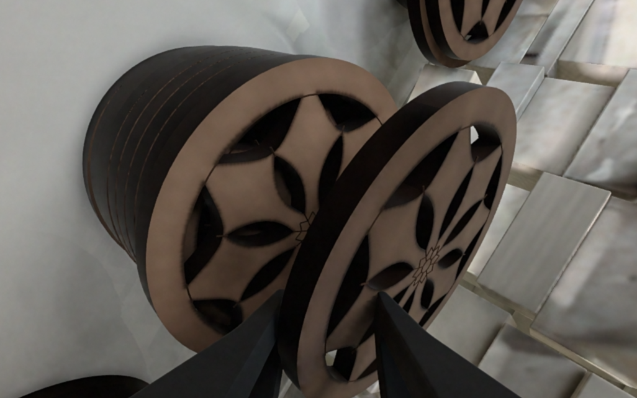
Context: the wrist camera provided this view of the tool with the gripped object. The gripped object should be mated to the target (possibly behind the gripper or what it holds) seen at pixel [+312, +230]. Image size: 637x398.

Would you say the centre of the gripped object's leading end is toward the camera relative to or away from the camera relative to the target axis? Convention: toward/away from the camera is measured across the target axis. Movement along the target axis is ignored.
Away
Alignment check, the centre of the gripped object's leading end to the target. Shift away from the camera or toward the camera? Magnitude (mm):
19 mm toward
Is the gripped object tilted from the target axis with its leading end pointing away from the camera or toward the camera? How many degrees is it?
1° toward
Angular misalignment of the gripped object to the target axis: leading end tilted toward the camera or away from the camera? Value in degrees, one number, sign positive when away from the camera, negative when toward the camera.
-1
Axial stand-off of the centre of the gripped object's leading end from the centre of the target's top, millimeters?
36 mm
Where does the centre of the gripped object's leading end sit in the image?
(406, 254)
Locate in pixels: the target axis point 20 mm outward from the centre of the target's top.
(344, 251)
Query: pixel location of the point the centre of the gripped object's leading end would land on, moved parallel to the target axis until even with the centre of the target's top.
(347, 220)
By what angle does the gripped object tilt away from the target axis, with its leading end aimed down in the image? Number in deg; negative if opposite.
-1
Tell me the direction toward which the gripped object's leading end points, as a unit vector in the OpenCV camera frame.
[-0.69, -0.45, 0.56]
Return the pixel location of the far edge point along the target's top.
(374, 263)
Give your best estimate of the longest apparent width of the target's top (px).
331
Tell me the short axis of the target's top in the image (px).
222
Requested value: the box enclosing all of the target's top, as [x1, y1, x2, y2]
[146, 56, 406, 359]
